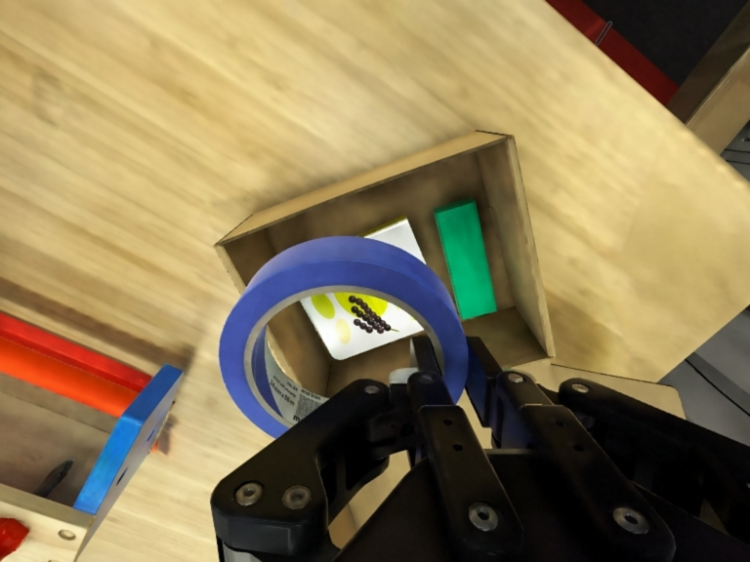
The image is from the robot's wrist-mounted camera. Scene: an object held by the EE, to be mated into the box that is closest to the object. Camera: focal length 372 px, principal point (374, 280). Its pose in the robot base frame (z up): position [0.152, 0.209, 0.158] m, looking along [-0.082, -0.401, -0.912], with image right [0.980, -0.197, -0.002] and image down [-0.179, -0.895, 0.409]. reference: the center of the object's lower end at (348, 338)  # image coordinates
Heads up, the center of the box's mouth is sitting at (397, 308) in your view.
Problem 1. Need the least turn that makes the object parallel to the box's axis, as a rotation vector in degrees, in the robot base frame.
[-2, 0, 0]
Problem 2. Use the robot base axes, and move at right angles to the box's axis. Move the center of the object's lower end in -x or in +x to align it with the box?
+x
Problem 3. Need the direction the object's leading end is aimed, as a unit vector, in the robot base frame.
[0.00, 0.04, -1.00]
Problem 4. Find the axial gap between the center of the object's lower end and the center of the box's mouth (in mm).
55.0 mm
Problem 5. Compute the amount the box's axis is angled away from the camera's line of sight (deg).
29 degrees
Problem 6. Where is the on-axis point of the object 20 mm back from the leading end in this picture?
(345, 366)
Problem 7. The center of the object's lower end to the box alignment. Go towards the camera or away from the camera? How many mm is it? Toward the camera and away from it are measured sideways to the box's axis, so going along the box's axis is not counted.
away, 13.6 mm
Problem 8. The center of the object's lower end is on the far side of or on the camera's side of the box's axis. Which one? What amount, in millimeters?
camera's side, 13.6 mm
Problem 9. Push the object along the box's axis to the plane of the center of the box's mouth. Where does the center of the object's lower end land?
(354, 288)
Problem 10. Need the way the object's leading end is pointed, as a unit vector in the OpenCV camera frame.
[0.00, -0.45, 0.89]
